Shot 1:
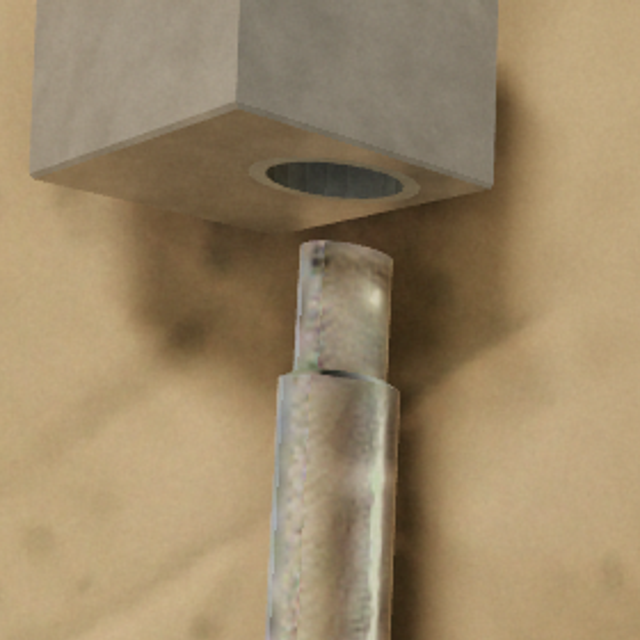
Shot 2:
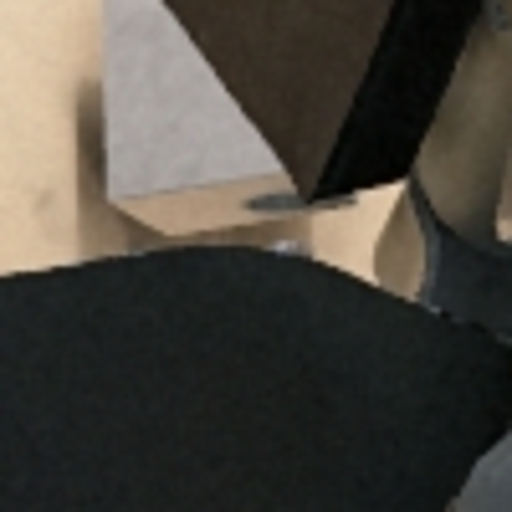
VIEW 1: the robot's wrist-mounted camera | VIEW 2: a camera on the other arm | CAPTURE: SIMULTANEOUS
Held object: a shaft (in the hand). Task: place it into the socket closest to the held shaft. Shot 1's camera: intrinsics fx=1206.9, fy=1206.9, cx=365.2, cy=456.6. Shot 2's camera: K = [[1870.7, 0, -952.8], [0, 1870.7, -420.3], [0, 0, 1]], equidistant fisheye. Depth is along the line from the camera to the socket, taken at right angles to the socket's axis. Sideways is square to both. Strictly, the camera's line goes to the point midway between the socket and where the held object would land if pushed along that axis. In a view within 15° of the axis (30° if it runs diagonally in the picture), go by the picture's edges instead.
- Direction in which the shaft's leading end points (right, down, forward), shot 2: [0.18, -0.85, 0.50]
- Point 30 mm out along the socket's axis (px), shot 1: (327, 428)
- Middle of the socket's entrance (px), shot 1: (335, 181)
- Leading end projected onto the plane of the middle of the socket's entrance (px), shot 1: (349, 181)
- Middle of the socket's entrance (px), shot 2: (282, 202)
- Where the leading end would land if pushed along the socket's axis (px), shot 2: (290, 202)
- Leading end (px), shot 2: (291, 246)
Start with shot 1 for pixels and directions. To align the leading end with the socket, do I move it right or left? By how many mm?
Left, 1.6 mm
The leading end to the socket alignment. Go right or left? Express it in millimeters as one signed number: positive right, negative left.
-1.6
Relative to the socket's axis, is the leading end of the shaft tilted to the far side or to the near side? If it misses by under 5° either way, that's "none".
none
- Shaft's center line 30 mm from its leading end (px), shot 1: (335, 499)
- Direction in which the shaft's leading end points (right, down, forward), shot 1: [0.04, -1.00, 0.06]
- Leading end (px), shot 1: (347, 251)
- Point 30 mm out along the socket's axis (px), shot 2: (285, 358)
